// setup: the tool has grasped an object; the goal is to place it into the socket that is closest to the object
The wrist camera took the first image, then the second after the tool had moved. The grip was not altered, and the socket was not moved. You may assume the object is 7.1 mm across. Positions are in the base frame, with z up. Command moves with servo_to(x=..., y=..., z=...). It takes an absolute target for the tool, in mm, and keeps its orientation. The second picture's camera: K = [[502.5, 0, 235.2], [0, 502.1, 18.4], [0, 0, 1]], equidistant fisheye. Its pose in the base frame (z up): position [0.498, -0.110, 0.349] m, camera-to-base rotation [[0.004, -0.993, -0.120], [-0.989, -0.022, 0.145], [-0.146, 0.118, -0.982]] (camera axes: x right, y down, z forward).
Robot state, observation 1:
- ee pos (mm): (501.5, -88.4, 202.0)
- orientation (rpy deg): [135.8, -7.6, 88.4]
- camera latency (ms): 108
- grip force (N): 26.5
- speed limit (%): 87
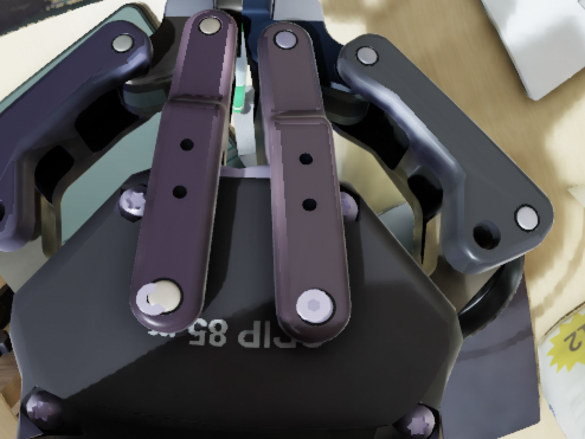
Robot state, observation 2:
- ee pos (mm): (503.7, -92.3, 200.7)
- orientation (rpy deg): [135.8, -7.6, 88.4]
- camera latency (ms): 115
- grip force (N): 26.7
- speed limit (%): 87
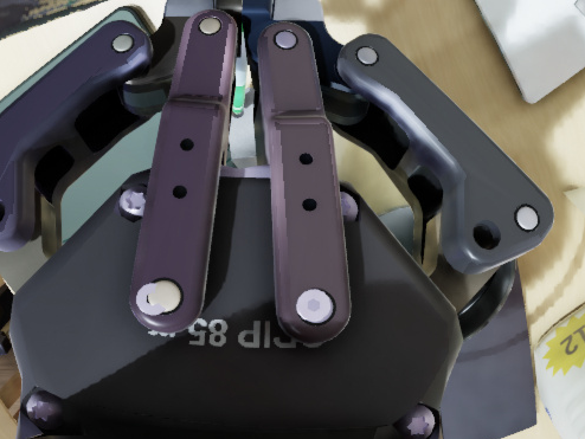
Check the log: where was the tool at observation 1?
(501.5, -88.4, 202.0)
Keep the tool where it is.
servo_to(x=503.7, y=-92.3, z=200.7)
